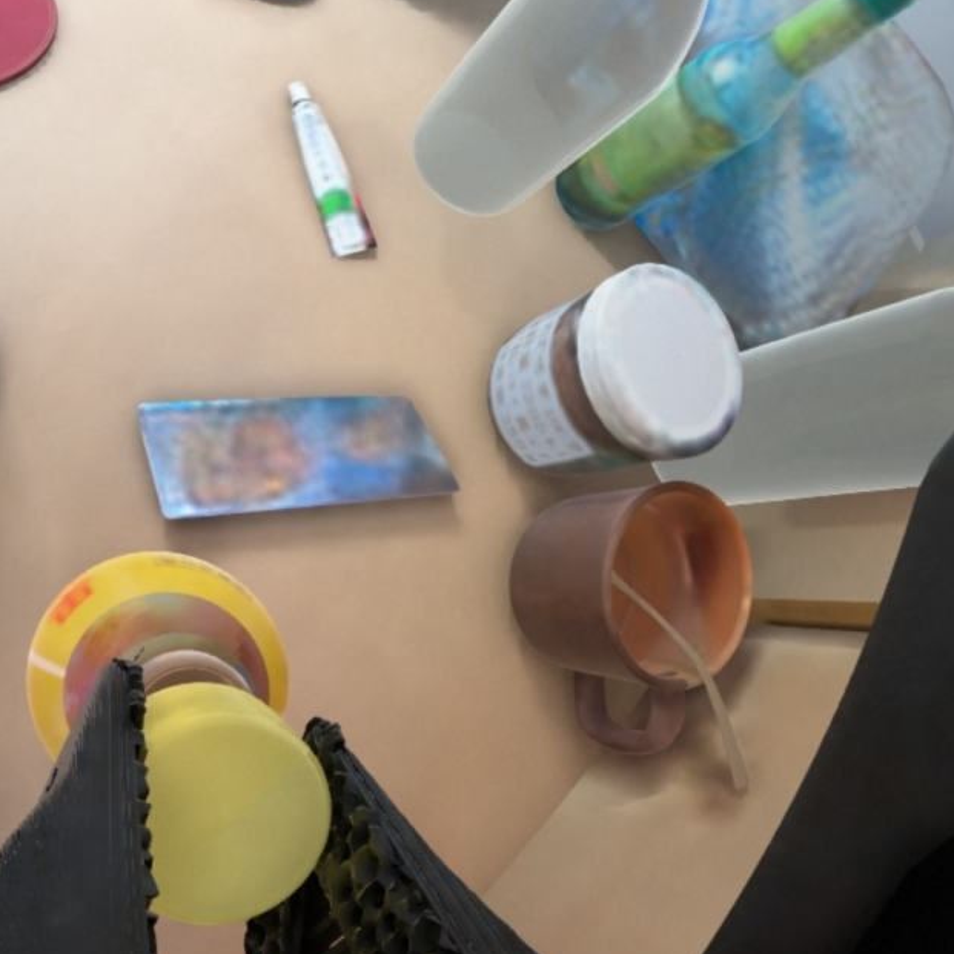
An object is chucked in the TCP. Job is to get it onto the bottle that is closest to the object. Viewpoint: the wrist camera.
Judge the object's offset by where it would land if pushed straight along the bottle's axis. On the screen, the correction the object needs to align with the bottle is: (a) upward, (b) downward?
(a) upward
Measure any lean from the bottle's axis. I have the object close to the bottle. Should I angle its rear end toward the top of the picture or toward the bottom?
Top
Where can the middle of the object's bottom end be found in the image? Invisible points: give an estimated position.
(197, 784)
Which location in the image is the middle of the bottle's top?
(191, 726)
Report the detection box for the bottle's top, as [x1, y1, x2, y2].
[125, 661, 256, 790]
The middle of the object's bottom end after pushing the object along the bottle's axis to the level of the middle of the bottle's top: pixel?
(168, 736)
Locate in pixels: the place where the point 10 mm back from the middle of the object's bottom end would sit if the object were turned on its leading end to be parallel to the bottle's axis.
(208, 803)
